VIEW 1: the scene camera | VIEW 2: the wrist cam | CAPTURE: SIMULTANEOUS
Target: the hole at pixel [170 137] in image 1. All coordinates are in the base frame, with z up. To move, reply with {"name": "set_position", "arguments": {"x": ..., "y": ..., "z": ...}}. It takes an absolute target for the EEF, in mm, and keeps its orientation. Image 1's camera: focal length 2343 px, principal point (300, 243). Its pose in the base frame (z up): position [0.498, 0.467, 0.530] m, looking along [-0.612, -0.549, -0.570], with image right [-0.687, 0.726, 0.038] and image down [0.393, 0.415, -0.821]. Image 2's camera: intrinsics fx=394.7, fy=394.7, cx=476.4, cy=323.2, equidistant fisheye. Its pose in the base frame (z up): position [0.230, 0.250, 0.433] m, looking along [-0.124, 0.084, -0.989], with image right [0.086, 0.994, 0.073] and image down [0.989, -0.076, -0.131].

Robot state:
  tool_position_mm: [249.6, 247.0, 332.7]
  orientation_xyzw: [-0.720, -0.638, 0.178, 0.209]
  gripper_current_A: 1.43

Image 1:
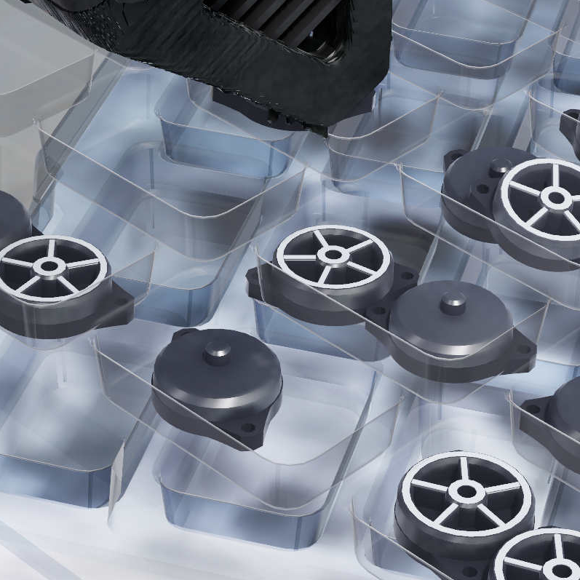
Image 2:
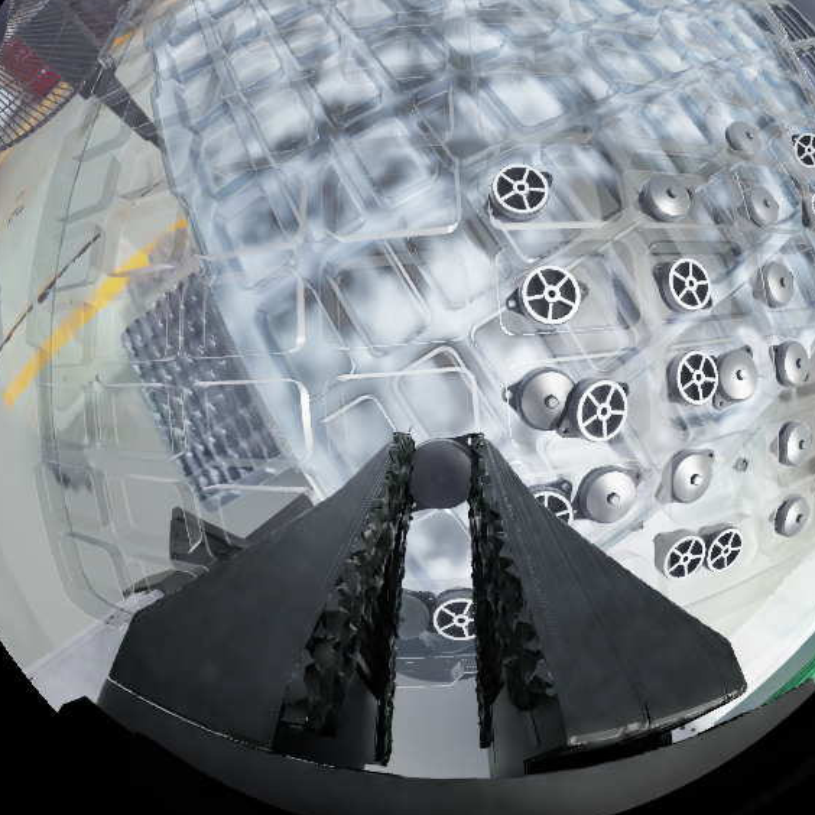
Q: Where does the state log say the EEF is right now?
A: [249.6, 247.0, 332.7]

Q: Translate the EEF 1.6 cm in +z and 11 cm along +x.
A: {"name": "set_position", "arguments": {"x": 359.6, "y": 247.0, "z": 348.7}}

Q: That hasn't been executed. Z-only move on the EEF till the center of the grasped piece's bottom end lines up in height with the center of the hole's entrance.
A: {"name": "set_position", "arguments": {"x": 249.6, "y": 247.0, "z": 329.5}}
